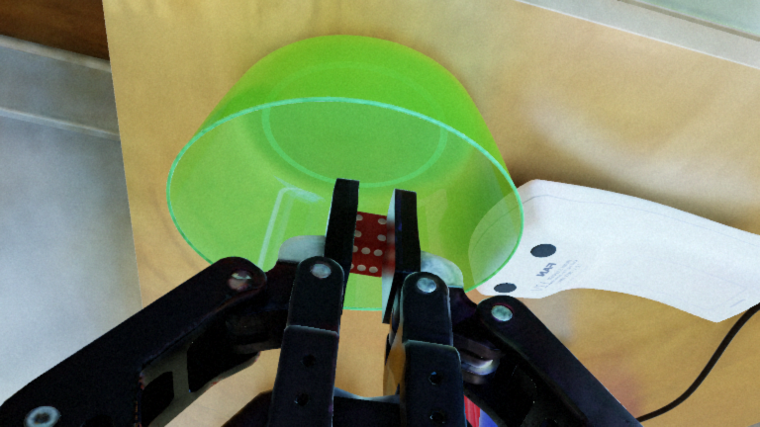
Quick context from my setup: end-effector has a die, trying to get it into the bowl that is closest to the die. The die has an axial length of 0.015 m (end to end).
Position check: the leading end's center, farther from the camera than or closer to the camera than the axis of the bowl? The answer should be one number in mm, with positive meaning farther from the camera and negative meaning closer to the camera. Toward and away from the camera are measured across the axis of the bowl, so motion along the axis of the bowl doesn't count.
-6.9
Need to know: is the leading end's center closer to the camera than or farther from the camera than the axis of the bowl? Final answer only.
Closer
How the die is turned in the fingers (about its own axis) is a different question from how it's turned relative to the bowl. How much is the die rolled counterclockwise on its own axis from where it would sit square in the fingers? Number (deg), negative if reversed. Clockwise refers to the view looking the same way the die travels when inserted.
-2
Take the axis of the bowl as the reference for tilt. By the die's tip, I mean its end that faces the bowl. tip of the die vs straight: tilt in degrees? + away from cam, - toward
+14°
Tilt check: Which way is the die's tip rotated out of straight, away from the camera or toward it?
The tip is rotated 14° away from the camera.
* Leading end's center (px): (365, 228)
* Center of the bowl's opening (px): (345, 229)
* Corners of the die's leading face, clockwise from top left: (347, 208), (391, 215), (382, 247), (340, 240)
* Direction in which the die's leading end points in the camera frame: [0.02, -0.65, 0.76]
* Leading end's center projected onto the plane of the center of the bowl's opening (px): (366, 220)
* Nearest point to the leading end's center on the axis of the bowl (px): (344, 237)
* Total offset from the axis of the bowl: 9.5 mm
